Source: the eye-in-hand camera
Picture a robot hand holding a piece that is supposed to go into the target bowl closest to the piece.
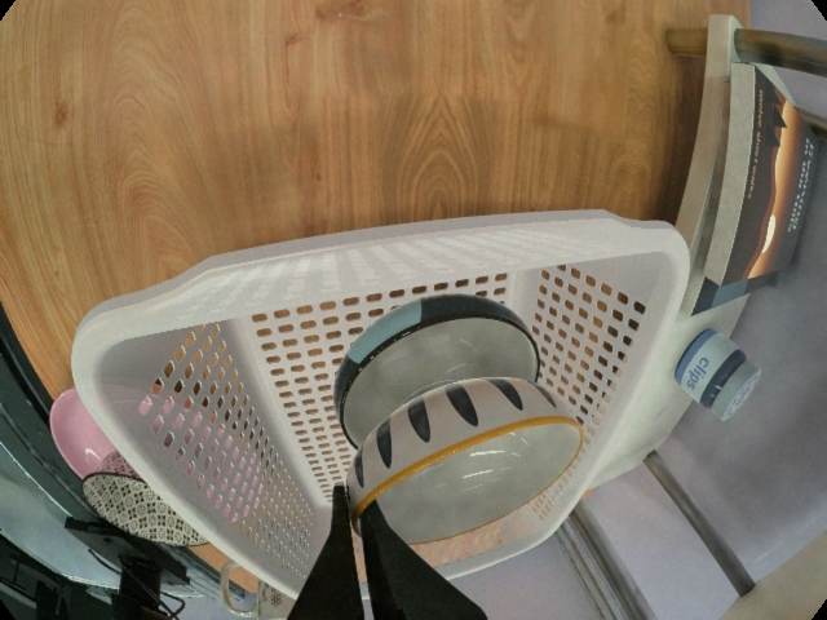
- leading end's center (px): (438, 412)
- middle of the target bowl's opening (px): (447, 404)
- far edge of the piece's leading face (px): (449, 434)
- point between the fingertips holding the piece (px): (351, 503)
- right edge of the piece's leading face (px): (482, 392)
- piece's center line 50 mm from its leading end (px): (475, 494)
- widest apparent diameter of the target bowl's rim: 205 px
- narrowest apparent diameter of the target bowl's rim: 129 px
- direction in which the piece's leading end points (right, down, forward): [-0.28, -0.56, 0.78]
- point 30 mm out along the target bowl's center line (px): (468, 447)
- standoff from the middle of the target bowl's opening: 3 mm
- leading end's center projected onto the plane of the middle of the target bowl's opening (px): (436, 408)
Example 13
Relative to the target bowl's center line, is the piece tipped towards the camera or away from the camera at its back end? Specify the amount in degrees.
away, 4°
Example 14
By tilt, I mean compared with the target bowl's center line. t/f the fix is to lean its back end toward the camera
true
